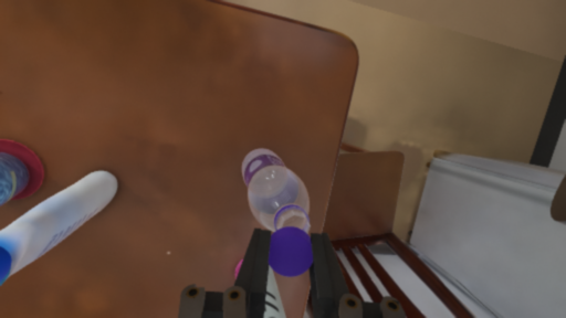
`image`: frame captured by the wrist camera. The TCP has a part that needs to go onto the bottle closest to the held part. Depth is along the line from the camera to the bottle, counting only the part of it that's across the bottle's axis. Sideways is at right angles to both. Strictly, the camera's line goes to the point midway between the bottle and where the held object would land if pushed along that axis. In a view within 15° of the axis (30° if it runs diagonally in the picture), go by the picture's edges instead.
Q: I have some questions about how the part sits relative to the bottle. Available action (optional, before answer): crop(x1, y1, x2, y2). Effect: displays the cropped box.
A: crop(220, 170, 340, 290)
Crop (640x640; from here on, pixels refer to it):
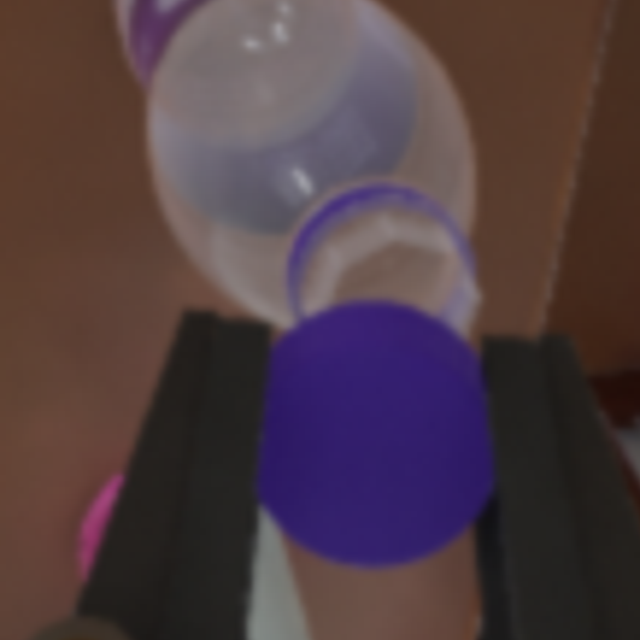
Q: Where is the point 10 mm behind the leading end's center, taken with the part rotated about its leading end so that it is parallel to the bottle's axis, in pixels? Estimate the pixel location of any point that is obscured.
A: (390, 453)
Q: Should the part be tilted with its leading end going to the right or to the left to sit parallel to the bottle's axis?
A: left
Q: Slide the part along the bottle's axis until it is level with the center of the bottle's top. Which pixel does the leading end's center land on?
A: (326, 308)
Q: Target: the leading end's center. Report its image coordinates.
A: (371, 410)
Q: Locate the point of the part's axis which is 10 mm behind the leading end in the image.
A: (372, 454)
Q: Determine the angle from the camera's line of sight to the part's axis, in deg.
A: 31°
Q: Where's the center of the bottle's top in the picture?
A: (398, 312)
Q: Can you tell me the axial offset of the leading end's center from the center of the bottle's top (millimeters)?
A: 29.5 mm
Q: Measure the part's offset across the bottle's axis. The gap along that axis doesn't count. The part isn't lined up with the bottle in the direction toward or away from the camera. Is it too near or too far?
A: Too near
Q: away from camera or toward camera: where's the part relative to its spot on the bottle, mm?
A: toward camera, 6.5 mm
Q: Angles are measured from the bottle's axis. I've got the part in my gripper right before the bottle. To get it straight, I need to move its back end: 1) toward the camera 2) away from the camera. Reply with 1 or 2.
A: 2
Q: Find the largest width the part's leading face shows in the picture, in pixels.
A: 242 px
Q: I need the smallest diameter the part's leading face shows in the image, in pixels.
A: 218 px
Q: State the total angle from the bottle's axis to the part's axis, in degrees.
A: 13°
